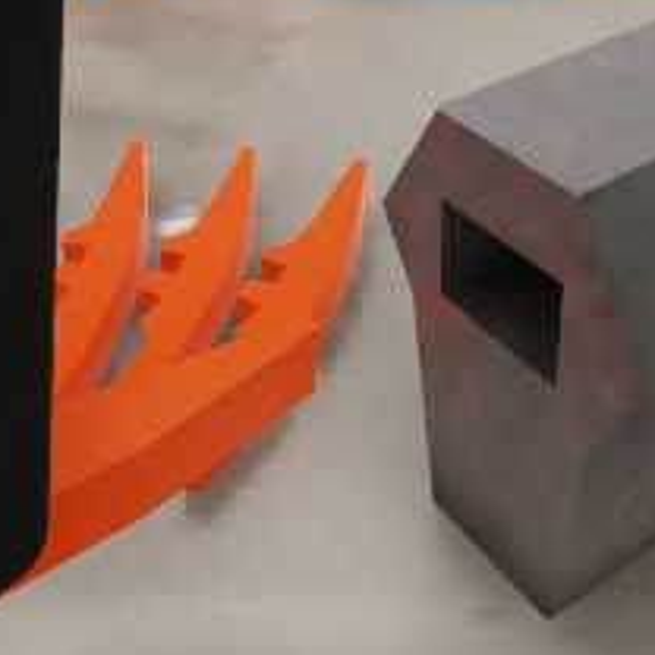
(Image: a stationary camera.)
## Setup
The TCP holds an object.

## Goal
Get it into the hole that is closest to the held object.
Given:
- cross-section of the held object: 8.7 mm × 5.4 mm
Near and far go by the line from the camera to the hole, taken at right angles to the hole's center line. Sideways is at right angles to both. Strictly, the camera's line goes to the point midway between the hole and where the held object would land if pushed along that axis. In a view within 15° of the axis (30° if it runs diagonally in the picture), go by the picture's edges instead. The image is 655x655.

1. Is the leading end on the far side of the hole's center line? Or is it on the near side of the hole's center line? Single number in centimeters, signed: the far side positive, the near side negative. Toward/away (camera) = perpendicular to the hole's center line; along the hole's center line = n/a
-0.1

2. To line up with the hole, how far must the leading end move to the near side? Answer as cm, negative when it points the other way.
-0.1

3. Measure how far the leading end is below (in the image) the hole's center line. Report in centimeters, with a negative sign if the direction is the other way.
-0.2

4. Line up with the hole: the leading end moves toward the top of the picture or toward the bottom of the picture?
Down

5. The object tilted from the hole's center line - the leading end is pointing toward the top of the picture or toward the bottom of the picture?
Down

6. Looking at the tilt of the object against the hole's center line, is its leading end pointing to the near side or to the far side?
Far side

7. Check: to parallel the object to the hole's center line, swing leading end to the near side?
Yes

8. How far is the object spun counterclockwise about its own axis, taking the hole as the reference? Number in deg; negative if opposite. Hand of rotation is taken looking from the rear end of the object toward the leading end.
-3

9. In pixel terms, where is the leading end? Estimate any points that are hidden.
x=311, y=353

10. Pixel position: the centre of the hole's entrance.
x=496, y=289

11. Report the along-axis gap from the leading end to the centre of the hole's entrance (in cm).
1.6

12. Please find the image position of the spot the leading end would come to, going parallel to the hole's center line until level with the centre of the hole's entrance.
x=494, y=264
